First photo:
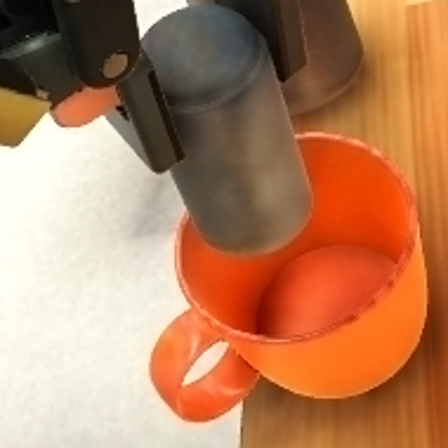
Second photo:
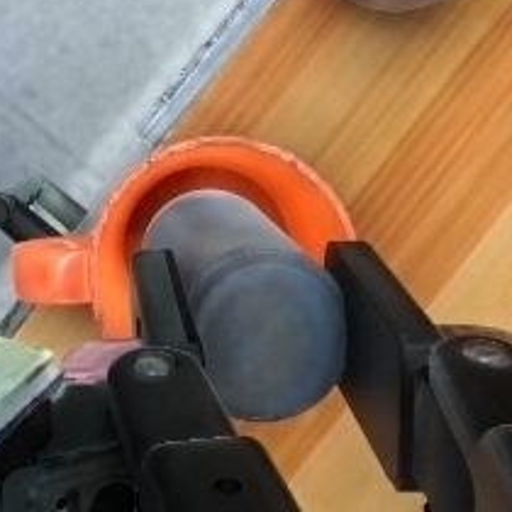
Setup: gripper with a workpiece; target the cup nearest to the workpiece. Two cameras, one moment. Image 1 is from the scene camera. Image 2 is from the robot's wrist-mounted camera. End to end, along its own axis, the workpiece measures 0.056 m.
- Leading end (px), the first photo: (252, 206)
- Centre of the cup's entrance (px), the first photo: (289, 229)
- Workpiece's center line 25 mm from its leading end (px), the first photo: (227, 140)
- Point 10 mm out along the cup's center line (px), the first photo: (276, 204)
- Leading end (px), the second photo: (208, 256)
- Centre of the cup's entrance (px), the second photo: (223, 272)
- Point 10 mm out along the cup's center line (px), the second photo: (229, 279)
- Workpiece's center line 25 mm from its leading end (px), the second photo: (231, 289)
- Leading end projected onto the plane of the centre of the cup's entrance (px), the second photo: (204, 250)
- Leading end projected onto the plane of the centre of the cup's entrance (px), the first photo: (264, 228)
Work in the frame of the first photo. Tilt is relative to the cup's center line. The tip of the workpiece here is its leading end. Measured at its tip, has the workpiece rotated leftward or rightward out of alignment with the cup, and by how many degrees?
Leftward, 5°
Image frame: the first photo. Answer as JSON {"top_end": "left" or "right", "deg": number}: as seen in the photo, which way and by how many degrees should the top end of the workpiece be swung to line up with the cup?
{"top_end": "left", "deg": 5}
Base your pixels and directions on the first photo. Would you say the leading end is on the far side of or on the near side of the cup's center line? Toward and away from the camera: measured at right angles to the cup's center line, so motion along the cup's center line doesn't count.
Far side
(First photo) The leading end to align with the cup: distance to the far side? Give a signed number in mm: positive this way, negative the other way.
-4
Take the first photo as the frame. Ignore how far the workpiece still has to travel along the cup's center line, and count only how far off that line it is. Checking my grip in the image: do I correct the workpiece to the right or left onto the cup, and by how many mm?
Right, 5 mm
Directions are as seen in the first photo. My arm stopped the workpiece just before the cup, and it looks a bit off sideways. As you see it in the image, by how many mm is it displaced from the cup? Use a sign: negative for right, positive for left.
+5 mm
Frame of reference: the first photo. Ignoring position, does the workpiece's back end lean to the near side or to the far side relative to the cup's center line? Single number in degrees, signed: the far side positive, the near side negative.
-5
